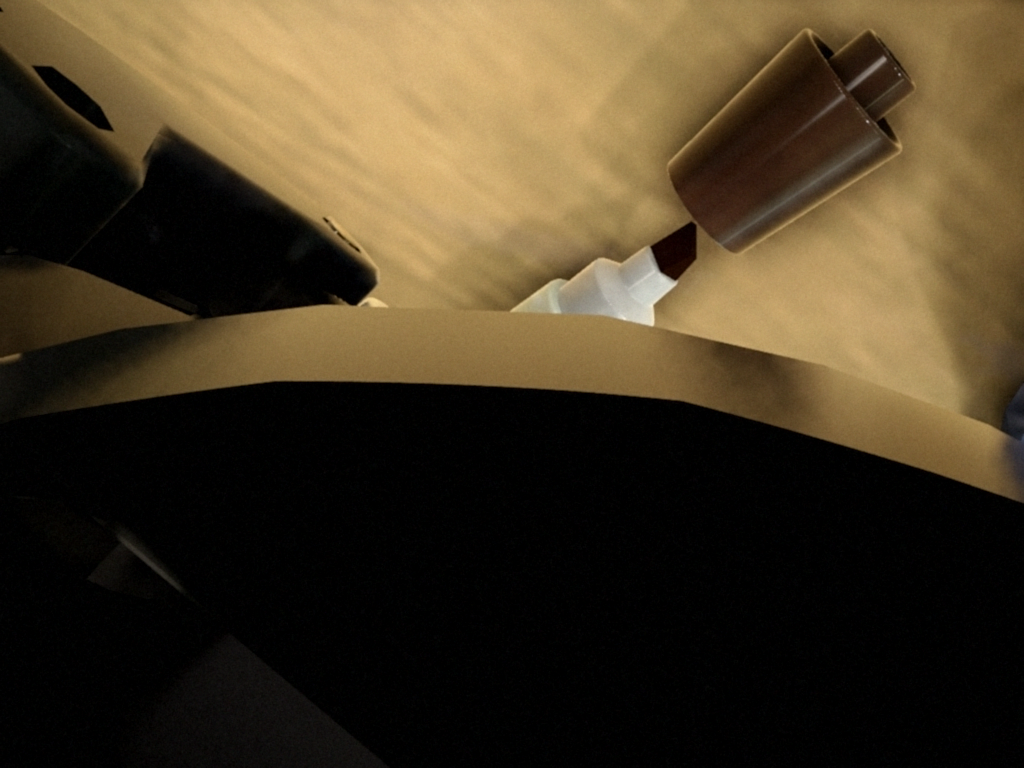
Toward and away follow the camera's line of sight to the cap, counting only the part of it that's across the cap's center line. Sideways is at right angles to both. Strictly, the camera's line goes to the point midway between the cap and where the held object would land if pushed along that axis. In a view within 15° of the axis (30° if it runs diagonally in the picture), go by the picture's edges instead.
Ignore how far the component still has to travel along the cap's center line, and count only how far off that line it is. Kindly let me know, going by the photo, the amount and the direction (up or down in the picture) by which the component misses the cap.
Down, 2 mm
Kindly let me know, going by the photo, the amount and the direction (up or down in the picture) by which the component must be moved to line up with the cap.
Up, 2 mm
